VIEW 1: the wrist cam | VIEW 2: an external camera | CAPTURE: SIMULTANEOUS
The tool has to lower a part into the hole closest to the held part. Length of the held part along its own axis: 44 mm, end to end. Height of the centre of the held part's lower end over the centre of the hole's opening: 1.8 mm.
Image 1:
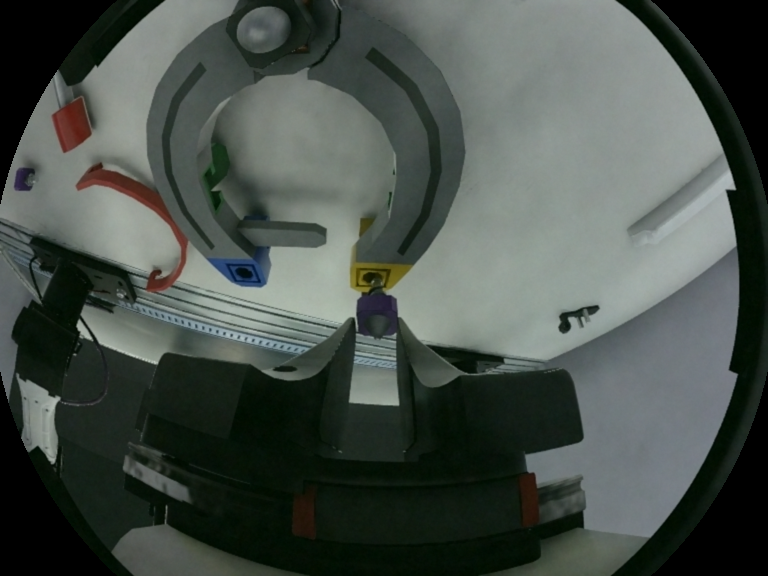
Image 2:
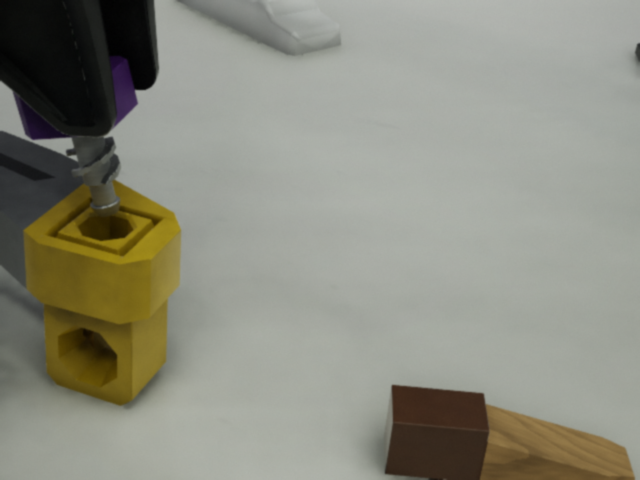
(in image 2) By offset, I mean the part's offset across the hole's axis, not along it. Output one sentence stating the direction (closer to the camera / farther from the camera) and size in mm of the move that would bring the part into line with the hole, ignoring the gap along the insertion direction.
Move it 2.7 mm closer to the camera.

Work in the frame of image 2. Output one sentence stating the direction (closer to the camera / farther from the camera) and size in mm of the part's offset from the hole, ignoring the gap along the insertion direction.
The part is 2.7 mm farther from the camera.

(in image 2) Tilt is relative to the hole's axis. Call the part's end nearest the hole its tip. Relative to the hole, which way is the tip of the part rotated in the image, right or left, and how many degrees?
Right, 13 degrees

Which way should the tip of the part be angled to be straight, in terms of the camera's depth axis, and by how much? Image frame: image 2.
Away from the camera, 6°

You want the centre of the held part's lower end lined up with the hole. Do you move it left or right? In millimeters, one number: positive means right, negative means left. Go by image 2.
-0.6

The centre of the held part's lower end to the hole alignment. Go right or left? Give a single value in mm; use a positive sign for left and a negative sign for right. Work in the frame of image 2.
0.6
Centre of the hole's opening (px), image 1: (372, 278)
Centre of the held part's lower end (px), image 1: (376, 280)
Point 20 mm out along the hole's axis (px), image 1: (372, 307)
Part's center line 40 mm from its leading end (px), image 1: (377, 333)
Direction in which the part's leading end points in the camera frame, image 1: [-0.03, -0.68, 0.73]
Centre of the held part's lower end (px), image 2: (108, 212)
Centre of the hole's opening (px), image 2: (105, 225)
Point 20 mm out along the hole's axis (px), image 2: (105, 147)
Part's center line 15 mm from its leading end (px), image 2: (92, 153)
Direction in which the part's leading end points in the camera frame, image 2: [0.15, 0.88, 0.45]
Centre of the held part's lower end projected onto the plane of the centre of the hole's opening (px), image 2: (108, 219)
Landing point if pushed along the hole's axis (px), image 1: (376, 278)

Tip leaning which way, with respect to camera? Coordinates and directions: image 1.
Away from the camera.
